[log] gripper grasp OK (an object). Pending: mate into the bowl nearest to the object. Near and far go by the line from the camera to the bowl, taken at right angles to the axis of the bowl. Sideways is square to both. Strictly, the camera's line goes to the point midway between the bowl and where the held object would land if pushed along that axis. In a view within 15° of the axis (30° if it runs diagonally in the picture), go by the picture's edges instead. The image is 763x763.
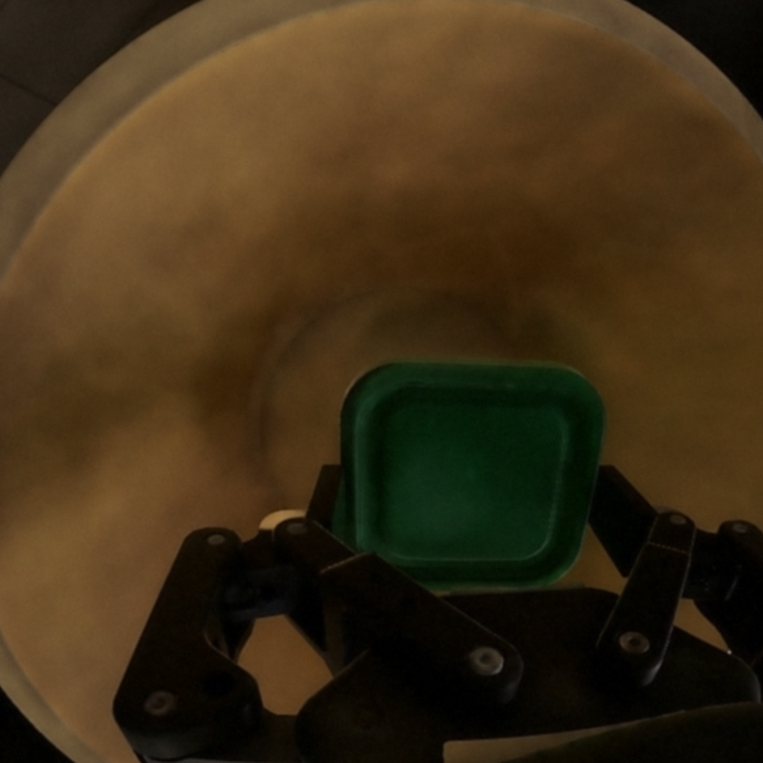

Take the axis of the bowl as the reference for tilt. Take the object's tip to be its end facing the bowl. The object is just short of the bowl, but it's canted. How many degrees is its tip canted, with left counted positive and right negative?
-12°
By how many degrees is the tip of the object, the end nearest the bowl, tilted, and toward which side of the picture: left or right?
12° to the right
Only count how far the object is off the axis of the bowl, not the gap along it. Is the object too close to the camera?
Yes.
